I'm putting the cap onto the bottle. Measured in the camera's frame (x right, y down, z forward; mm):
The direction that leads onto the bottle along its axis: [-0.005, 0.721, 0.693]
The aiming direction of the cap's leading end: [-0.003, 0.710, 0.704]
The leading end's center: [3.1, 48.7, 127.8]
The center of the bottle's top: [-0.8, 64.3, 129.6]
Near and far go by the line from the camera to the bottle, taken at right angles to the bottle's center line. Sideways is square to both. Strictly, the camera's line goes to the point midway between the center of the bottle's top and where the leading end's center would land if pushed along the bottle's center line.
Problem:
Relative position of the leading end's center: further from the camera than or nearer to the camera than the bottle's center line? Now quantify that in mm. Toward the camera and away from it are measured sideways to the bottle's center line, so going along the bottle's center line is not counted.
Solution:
9.7 mm further

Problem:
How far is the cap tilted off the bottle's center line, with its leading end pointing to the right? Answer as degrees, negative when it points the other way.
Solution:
0

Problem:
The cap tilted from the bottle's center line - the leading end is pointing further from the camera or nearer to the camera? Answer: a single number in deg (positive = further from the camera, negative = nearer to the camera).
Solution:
+1

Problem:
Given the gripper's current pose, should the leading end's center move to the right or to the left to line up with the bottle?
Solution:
left
